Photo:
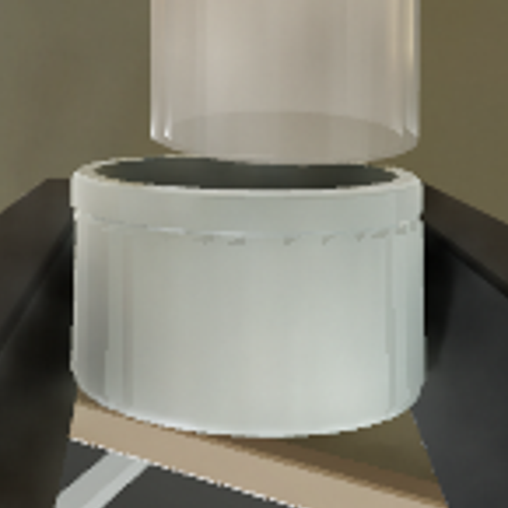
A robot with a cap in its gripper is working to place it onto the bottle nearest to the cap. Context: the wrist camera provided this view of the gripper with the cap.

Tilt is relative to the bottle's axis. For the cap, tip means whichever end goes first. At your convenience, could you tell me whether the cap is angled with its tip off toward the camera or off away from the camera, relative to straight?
Away
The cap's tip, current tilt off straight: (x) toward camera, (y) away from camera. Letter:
y
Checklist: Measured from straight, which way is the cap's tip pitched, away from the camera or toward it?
The tip is pitched 8° away from the camera.
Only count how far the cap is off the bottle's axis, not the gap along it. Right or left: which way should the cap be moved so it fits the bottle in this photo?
right
